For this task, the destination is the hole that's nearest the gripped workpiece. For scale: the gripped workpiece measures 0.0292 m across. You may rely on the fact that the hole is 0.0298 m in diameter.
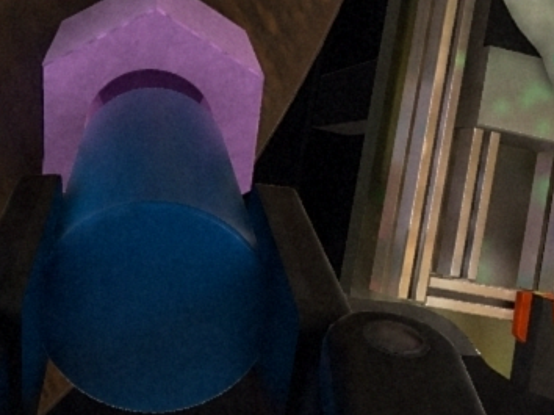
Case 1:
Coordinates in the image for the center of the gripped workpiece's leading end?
x=152, y=158

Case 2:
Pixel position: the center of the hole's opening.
x=149, y=131

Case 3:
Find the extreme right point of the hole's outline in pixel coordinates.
x=214, y=133

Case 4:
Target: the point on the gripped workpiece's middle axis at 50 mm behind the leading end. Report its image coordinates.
x=153, y=277

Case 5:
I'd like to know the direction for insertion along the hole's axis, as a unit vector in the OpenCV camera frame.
[0.00, -0.43, 0.90]

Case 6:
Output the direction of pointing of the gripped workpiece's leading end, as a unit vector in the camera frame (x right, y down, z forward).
[-0.01, -0.33, 0.94]

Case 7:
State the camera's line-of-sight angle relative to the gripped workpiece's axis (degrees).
18°

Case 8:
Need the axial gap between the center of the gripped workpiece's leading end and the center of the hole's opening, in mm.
23.4 mm

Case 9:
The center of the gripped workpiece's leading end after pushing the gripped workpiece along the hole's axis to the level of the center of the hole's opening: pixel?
x=153, y=115

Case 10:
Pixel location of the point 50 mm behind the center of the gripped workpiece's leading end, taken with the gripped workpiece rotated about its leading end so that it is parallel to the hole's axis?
x=149, y=311

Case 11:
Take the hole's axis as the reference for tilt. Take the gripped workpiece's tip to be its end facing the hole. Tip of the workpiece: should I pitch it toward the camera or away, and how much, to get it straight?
Toward, 6°

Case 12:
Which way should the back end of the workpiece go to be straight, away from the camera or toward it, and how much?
Away from the camera, 6 degrees.

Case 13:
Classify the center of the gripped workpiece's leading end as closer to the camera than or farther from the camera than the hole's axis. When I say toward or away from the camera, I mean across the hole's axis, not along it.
Closer

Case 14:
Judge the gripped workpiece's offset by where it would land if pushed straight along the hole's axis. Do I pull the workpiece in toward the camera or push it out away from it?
Push it out away from the camera, 3.9 mm.

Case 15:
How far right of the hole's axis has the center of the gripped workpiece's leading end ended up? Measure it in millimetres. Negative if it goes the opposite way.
0.7
